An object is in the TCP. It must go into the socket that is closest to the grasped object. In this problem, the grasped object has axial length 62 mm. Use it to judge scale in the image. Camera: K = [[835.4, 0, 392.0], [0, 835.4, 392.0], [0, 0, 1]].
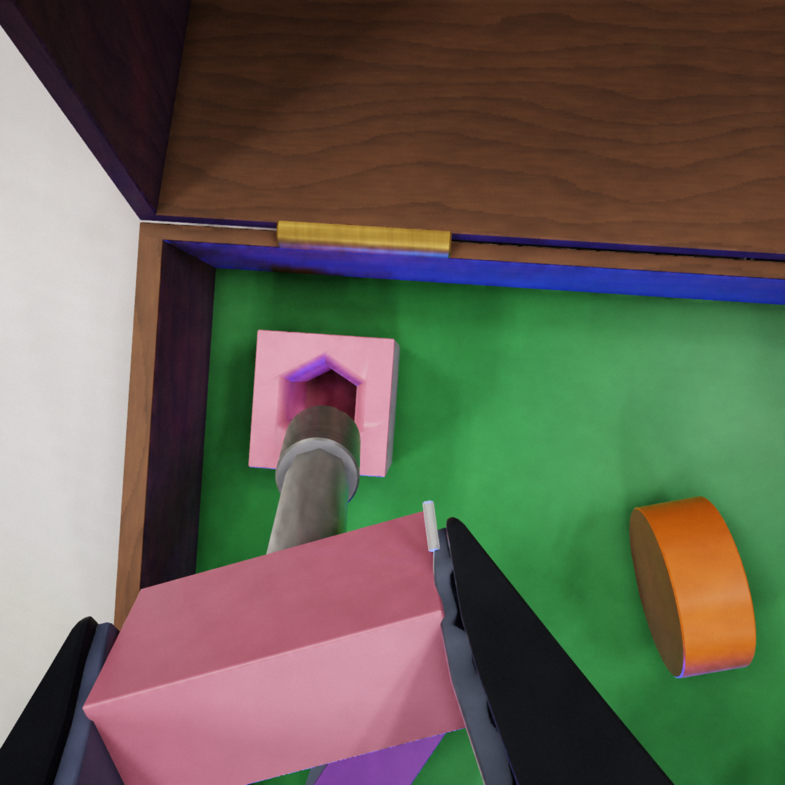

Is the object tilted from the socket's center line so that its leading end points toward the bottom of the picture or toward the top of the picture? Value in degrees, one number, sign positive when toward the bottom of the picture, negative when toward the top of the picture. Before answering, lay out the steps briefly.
Leading end at (322, 440)
50 mm back along its center line: (294, 631)
If it were straight, that would be at (251, 479)
The difference has a component of 157.1 px toward the bottom of the picture
At about 10.75 px/mm, that's 157.1 / 10.75 = 14.6 mm
Its back end leans asin(14.6 / 50) = 17° that way, so its leading end points toward the top of the picture
Answer: -17

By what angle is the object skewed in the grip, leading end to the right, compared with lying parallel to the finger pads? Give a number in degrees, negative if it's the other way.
0

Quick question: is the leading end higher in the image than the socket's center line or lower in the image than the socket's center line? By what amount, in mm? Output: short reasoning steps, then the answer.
Leading end at (322, 440), socket at (321, 403)
Gap along the axis ≈ 30.3 mm
Pushed straight in, it lands at (344, 429)
Its miss has a component of 25.5 px toward the bottom of the picture
Scale that way ≈ 5.33 px/mm
Offset = 25.5 / 5.33 = 4.8 mm
Answer: 4.8 mm lower

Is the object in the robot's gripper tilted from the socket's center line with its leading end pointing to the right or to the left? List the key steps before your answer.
Leading end at (322, 440)
50 mm back along its center line: (294, 631)
If it were straight, that would be at (251, 479)
The difference has a component of 38.1 px to the right
At about 10.7 px/mm, that's 38.1 / 10.7 = 3.6 mm
Its back end leans asin(3.6 / 50) = 4° that way, so its leading end points to the left
Answer: Left
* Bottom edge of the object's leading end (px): (323, 475)
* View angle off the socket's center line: 8 deg
